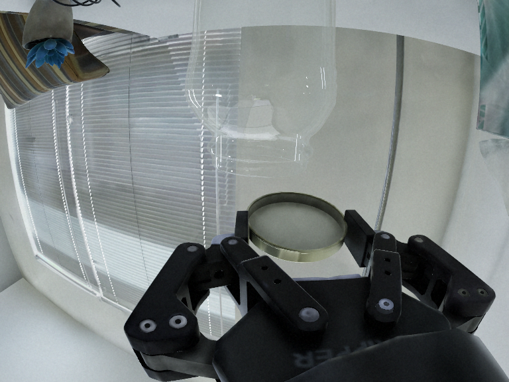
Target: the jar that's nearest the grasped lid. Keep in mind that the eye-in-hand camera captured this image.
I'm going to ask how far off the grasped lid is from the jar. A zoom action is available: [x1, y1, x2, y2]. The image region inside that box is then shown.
[210, 80, 480, 350]
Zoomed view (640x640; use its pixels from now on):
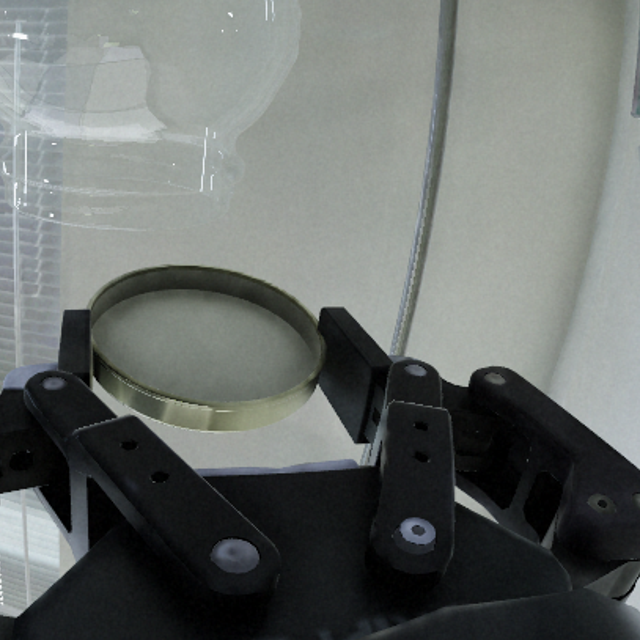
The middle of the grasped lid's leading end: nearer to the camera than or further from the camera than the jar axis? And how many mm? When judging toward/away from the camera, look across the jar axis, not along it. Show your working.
Leading end at (207, 322), jar at (117, 199)
Gap along the axis ≈ 31.5 mm
Pushed straight on, it lands at (219, 208)
Its miss has a component of 1.6 px nearer to the camera
Scale that way ≈ 0.93 px/mm
Offset = 1.6 / 0.93 = 1.7 mm
=> 1.7 mm nearer
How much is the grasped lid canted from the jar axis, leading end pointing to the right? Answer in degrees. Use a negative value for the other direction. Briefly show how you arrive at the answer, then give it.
Leading end at (207, 322)
10 mm back along its center line: (202, 352)
If it were straight, that would be at (203, 355)
The difference has a component of 1.2 px to the left
At about 3.58 px/mm, that's 1.2 / 3.58 = 0.3 mm
Its back end leans asin(0.3 / 10) = 2° that way, so its leading end points to the right
=> 2
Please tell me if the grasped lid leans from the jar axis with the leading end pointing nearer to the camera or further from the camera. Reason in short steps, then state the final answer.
Leading end at (207, 322)
10 mm back along its center line: (202, 352)
If it were straight, that would be at (203, 355)
The difference has a component of 2.6 px further from the camera
At about 1.67 px/mm, that's 2.6 / 1.67 = 1.6 mm
Its back end leans asin(1.6 / 10) = 9° that way, so its leading end points nearer to the camera
=> nearer
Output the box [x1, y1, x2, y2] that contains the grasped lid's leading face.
[83, 263, 327, 405]
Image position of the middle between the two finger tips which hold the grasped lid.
(203, 331)
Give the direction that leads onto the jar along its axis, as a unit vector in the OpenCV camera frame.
[0.04, -0.94, -0.33]
